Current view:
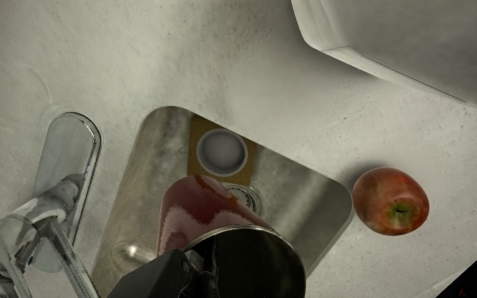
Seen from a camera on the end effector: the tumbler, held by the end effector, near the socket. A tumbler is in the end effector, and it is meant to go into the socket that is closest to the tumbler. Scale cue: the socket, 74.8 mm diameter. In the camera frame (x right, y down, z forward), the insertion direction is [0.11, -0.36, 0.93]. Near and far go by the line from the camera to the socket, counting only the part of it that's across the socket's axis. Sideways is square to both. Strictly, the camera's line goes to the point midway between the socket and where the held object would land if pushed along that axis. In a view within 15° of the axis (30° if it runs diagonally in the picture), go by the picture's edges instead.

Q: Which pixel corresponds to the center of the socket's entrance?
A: (221, 153)

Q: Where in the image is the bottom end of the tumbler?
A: (195, 207)

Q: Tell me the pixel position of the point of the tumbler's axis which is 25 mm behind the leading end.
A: (199, 216)

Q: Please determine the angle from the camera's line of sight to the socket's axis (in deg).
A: 24

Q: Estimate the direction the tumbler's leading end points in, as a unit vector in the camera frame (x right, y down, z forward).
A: [-0.30, -0.16, 0.94]

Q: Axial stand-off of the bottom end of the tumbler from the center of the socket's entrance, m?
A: Can't tell exactly at this size: probably 0.154 to 0.200 m. A closer look would settle it.

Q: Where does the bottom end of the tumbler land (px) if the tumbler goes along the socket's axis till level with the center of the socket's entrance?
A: (222, 147)

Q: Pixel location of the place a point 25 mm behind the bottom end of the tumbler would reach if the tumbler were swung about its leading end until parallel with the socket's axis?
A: (188, 222)

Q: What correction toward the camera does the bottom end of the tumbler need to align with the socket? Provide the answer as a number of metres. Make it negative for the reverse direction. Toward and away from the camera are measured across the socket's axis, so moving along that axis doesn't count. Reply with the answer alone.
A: -0.010

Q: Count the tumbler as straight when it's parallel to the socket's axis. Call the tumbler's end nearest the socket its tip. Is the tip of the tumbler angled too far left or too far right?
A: Too far left

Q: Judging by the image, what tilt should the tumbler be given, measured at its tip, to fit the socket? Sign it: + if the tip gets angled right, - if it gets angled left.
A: 17°

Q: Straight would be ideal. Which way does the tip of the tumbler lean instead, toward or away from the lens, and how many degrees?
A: Away from the lens, 20°
